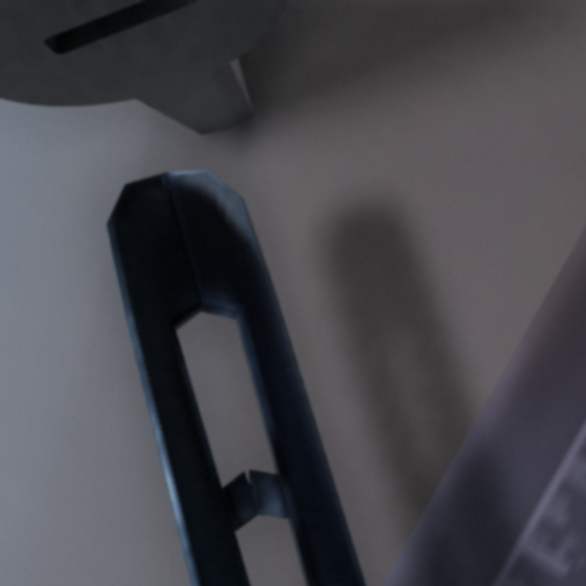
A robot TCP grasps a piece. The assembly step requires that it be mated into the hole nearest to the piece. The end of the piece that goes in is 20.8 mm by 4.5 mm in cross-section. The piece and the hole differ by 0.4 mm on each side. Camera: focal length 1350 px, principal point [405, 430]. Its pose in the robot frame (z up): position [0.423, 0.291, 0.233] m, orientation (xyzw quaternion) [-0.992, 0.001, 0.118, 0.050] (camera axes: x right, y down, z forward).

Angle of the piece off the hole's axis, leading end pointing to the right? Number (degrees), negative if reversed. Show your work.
Leading end at [164, 176]
50 mm back along its center line: [256, 503]
If it were straight, that would be at [254, 506]
The difference has a component of 2.9 px to the right
At about 7.27 px/mm, that's 2.9 / 7.27 = 0.4 mm
Its back end leans asin(0.4 / 50) = 0° that way
So: 0
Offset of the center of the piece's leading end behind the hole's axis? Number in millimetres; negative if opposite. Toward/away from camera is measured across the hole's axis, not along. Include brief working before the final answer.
Leading end at [164, 176], hole at [120, 20]
Gap along the axis ≈ 17.4 mm
Pushed straight in, it lands at [135, 68]
Its miss has a component of 50.0 px away from the viewer
Scale that way ≈ 3.43 px/mm
Offset = 50.0 / 3.43 = 14.6 mm
So: +14.6
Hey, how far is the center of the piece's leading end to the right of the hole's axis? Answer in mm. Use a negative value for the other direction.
+0.2
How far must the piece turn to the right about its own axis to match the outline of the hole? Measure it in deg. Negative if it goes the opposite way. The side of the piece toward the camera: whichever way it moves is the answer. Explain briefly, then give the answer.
Across its leading end, its midline runs from [119, 185] to [209, 168]
Matched to the hole, that would run from [123, 192] to [206, 160]
So it's rolled about 25° to the right
So: -25
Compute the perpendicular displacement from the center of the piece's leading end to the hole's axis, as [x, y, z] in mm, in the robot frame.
[4.2, 1.3, 13.9]
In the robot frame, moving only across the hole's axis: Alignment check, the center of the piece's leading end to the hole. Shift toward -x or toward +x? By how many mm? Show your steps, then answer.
Move to the right ≈ -0.2 mm, along [0.91, 0.28, -0.32]
Move away from the viewer ≈ -14.6 mm, along [-0.30, -0.09, -0.95]
x: -0.2 × 0.91 + -14.6 × -0.3 = 4.2 mm
So: +x, 4.2 mm
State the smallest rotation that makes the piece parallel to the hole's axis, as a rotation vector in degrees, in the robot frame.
[1, 0, -1]
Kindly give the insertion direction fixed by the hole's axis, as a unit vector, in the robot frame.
[-0.30, 0.96, 0.00]
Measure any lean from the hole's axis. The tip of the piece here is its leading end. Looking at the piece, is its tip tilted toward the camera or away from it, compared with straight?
away
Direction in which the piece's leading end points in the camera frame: [-0.29, -0.94, 0.19]
